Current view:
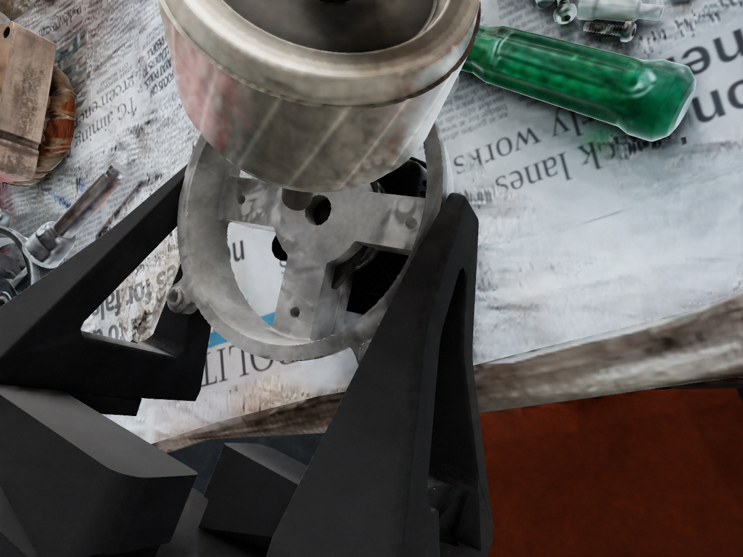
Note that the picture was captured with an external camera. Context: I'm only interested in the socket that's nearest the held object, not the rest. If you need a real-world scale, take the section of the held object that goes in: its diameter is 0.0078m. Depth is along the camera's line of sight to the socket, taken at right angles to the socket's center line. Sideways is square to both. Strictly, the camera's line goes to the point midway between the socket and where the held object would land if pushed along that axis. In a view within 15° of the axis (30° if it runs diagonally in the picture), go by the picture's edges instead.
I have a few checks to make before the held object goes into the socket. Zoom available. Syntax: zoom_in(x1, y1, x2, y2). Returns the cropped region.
zoom_in(170, 110, 380, 320)
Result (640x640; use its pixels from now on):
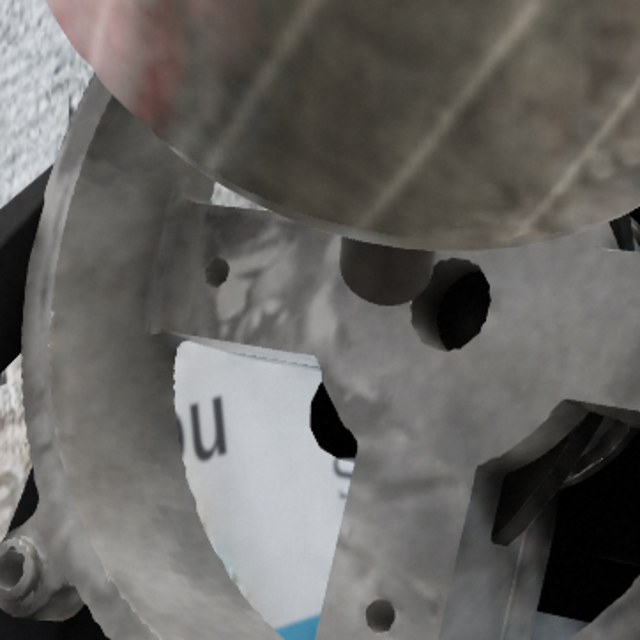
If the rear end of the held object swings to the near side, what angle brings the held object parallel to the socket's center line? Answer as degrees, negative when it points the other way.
-31
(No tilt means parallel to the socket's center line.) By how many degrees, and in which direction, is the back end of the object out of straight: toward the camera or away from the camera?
31°, toward the camera
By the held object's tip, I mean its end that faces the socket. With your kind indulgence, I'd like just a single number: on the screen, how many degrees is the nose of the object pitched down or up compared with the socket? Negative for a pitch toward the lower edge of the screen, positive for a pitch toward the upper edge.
-28°
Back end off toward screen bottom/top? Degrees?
Toward screen top, 28°
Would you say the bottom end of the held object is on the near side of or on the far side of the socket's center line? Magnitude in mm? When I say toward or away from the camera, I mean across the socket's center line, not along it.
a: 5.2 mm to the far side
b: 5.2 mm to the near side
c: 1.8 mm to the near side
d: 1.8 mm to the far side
d
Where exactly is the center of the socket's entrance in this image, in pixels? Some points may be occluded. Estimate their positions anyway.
[450, 304]
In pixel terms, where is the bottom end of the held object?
[386, 264]
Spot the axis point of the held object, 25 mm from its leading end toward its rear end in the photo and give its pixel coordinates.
[409, 89]
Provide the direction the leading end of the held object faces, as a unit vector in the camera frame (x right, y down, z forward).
[-0.20, 0.34, 0.92]
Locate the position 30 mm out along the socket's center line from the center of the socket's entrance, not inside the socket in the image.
[214, 201]
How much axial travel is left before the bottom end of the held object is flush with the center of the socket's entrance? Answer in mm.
7.9 mm
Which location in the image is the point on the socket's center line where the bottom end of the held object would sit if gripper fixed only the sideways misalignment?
[397, 281]
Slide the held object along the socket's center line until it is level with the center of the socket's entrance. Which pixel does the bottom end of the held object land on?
[439, 288]
